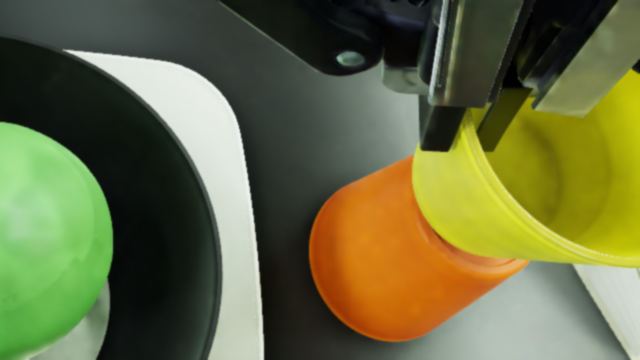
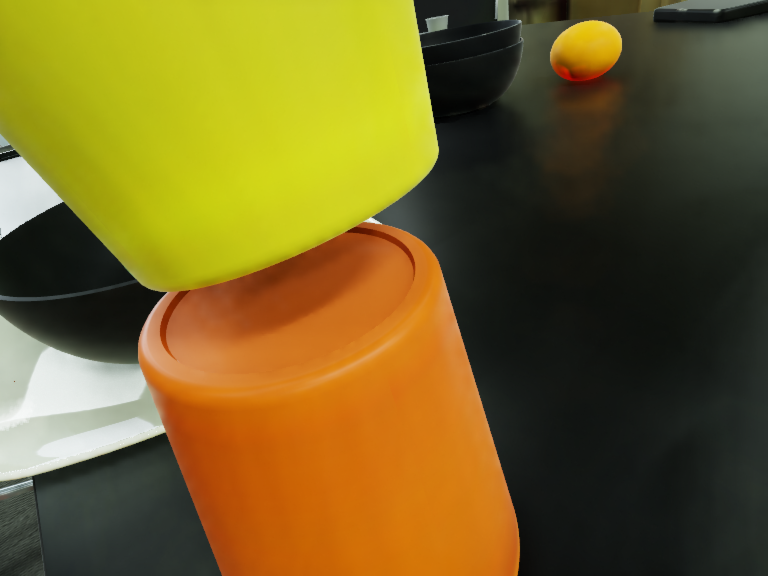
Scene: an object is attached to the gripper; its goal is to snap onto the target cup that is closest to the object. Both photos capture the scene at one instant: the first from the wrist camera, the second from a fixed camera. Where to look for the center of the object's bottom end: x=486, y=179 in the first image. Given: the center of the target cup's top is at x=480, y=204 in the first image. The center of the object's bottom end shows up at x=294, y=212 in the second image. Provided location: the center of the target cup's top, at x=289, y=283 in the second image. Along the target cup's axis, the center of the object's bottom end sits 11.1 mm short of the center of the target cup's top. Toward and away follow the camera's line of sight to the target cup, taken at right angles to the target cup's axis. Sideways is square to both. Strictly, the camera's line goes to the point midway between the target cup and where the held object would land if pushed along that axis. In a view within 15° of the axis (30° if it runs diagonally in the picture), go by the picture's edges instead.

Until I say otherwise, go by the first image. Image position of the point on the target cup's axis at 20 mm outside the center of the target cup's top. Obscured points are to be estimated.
x=512, y=186
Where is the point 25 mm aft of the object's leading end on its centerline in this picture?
x=516, y=161
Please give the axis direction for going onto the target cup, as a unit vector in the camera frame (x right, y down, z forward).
[-0.32, 0.34, 0.89]
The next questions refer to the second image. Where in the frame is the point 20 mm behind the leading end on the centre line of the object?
x=240, y=100
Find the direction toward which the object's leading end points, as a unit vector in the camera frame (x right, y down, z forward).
[0.36, 0.84, 0.41]
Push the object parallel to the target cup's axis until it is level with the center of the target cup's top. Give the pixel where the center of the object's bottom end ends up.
x=310, y=265
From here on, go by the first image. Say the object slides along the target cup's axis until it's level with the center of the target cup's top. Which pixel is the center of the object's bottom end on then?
x=470, y=189
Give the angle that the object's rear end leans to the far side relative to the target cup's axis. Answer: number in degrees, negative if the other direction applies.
-13
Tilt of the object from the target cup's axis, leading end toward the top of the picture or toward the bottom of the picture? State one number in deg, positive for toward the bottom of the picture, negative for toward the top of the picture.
-1
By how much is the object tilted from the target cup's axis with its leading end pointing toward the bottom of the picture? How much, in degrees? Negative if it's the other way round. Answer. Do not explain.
-1
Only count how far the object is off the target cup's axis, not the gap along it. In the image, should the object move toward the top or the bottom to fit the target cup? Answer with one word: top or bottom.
bottom
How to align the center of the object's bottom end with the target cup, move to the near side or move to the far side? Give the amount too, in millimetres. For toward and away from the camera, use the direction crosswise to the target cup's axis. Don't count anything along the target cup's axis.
Far side, 0.4 mm
